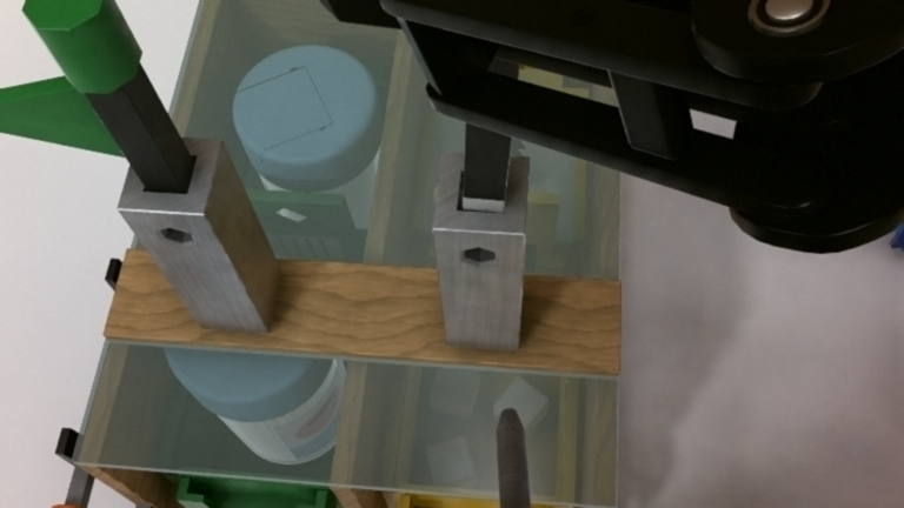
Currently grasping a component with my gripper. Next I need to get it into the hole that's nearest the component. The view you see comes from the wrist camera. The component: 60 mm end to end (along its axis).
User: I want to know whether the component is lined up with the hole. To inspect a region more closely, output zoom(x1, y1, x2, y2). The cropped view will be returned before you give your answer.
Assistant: zoom(340, 98, 750, 508)
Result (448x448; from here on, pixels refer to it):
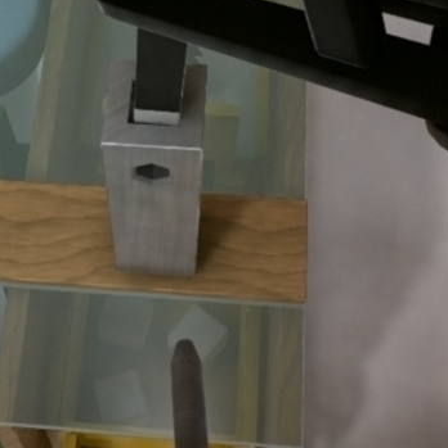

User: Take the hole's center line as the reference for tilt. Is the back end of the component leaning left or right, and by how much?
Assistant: Right, 6°

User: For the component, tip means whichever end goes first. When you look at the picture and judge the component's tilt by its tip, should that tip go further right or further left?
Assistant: The tip should go further right.

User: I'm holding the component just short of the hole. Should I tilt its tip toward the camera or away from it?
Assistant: Toward the camera.

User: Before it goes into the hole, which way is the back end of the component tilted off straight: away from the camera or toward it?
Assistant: The back end is tilted 18° toward the camera.

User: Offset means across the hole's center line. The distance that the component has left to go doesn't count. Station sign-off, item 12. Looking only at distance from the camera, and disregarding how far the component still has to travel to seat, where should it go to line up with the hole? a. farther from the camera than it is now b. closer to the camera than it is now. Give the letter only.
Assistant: b

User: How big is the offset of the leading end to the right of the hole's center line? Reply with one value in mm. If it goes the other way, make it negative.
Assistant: +9.0

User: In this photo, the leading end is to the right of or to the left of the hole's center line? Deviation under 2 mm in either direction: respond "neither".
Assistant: right

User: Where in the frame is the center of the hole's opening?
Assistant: (152, 174)

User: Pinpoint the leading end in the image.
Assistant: (184, 343)

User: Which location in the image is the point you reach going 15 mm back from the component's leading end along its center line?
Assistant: (189, 410)

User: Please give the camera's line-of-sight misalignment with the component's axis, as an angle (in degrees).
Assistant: 54

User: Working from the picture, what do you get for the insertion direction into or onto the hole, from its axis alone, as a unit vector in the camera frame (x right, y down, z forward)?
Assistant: [0.09, -0.89, 0.45]

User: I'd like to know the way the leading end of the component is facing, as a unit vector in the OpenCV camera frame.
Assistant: [-0.01, -0.70, 0.71]

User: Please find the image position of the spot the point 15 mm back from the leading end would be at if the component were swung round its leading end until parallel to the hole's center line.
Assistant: (179, 420)

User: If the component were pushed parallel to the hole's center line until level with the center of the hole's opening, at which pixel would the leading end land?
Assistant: (195, 181)

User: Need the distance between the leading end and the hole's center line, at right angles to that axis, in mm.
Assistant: 9.2
